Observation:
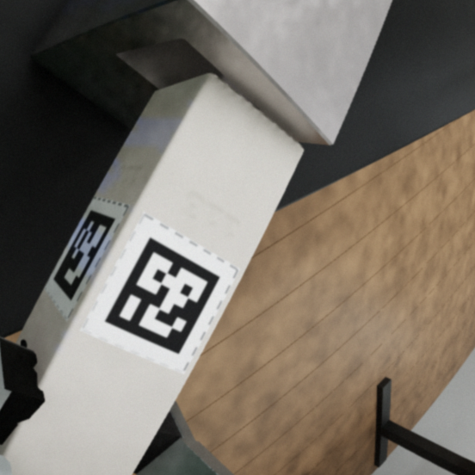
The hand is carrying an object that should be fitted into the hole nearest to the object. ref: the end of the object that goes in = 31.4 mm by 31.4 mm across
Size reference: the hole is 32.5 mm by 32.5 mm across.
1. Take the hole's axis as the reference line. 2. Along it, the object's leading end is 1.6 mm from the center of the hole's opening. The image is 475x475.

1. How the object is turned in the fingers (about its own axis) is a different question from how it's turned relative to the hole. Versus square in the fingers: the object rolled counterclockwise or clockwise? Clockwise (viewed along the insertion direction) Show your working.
Across its leading end, its midline runs from (179,80) to (268,149)
Square in the fingers, that would run from (185,79) to (262,148)
So it's rolled about 10° counterclockwise
=> Counterclockwise
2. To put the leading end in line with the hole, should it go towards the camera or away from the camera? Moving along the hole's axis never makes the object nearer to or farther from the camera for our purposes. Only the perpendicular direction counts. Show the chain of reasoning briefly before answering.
Leading end at (226,116), hole at (191,86)
Gap along the axis ≈ 1.6 mm
Pushed straight in, it lands at (229,111)
Its miss has a component of 3.6 px away from the camera
Scale that way ≈ 1.41 px/mm
Offset = 3.6 / 1.41 = 2.6 mm
=> Towards
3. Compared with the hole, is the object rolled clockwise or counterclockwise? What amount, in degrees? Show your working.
Across its leading end, its midline runs from (179,80) to (268,149)
Matched to the hole, that would run from (185,79) to (262,148)
So it's rolled about 9° counterclockwise
=> 9° counterclockwise
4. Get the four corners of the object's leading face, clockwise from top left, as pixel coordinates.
(154,89), (211,69), (306,148), (237,149)
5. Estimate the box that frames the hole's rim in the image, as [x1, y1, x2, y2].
[114, 37, 274, 123]
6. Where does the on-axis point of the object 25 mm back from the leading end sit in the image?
(181,200)
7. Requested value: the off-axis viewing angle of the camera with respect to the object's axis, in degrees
69
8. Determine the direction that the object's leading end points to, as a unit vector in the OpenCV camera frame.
[0.47, -0.87, 0.14]
